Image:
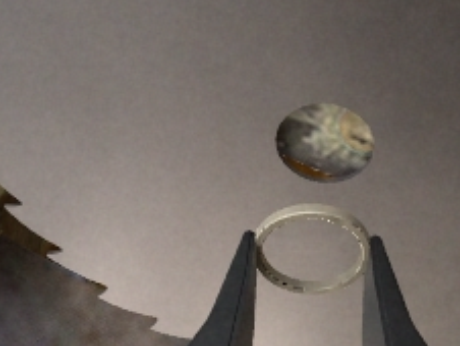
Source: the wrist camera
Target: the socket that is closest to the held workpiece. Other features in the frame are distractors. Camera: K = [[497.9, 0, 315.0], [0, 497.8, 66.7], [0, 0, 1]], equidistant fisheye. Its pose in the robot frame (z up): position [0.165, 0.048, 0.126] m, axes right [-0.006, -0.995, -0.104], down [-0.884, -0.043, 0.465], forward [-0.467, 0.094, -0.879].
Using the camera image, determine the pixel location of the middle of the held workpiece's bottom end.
[311, 248]
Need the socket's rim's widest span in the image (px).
99
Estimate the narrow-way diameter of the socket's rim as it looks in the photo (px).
79
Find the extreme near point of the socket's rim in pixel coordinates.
[330, 103]
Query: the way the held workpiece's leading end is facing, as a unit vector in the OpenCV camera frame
[0.00, -0.40, 0.92]
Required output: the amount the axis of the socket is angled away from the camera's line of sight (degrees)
37
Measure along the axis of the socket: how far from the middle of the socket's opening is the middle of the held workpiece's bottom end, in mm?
37 mm
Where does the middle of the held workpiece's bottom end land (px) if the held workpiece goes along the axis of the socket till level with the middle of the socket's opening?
[324, 161]
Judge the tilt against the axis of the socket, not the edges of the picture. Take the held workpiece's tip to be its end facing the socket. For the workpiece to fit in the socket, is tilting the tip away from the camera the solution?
No
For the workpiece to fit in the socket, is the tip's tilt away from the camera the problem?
Yes
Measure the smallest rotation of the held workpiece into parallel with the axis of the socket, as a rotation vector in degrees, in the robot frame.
[-6, -4, 0]
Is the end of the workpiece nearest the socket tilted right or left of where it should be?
left
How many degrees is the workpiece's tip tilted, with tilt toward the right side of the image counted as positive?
-5°
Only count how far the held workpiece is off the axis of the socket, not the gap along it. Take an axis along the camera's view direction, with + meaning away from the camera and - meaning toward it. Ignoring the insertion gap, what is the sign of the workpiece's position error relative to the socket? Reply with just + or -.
+
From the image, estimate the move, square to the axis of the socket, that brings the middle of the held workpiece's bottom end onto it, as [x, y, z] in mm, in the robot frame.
[6.3, 0.0, 0.0]
